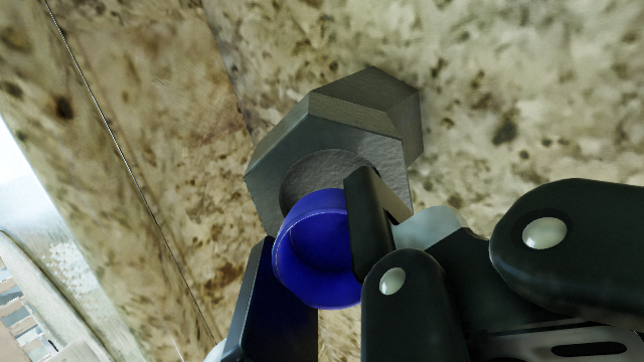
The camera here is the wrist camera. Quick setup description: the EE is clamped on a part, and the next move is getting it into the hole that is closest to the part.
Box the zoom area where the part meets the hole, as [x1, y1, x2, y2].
[210, 80, 430, 300]
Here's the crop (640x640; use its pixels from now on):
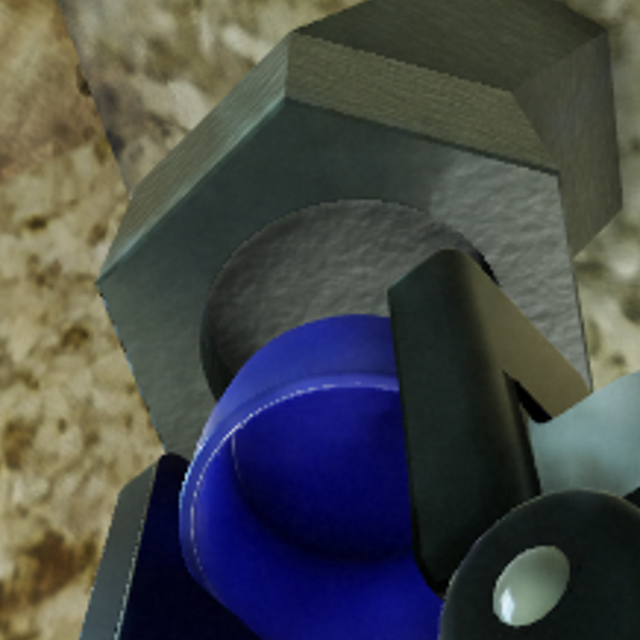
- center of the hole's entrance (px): (354, 346)
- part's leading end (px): (359, 439)
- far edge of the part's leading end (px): (367, 556)
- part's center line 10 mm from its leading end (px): (357, 499)
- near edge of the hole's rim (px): (343, 199)
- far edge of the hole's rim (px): (363, 472)
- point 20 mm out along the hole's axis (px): (362, 452)
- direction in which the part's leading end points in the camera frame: [0.05, -0.40, 0.92]
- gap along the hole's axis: 17.6 mm
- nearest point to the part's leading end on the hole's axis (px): (361, 438)
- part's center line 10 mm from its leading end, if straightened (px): (363, 506)
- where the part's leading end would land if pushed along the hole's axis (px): (352, 347)
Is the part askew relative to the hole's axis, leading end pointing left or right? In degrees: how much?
right, 3°
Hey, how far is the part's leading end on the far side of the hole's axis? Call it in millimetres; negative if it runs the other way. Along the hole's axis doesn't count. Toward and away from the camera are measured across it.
0.1
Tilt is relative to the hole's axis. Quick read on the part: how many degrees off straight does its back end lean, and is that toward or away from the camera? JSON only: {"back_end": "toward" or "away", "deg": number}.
{"back_end": "toward", "deg": 4}
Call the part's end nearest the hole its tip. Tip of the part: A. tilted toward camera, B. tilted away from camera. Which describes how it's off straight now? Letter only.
B
